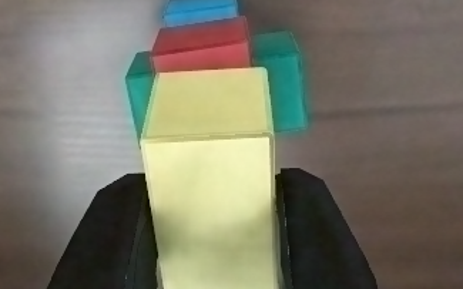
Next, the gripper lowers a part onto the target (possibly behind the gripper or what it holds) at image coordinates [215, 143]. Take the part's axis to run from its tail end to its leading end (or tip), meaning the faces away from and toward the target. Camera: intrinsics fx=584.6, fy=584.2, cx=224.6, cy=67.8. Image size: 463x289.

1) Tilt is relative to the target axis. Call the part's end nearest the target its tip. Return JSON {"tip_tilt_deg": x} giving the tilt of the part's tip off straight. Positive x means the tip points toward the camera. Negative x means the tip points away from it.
{"tip_tilt_deg": 11}
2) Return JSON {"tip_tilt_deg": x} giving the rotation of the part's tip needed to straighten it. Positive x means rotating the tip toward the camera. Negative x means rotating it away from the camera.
{"tip_tilt_deg": -11}
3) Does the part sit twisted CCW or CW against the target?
It sits twisted 5° CW.
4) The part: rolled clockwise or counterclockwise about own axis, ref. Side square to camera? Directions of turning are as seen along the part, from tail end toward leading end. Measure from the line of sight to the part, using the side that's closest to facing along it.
Counterclockwise
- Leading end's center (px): [217, 164]
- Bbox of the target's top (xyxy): [147, 38, 277, 236]
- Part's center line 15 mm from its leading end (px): [217, 202]
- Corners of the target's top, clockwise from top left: [147, 53], [250, 38], [277, 224], [184, 236]
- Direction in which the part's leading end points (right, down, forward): [-0.01, -0.50, 0.87]
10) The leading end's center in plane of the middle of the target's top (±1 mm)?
No
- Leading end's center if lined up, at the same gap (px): [215, 164]
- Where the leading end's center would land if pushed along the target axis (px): [217, 143]
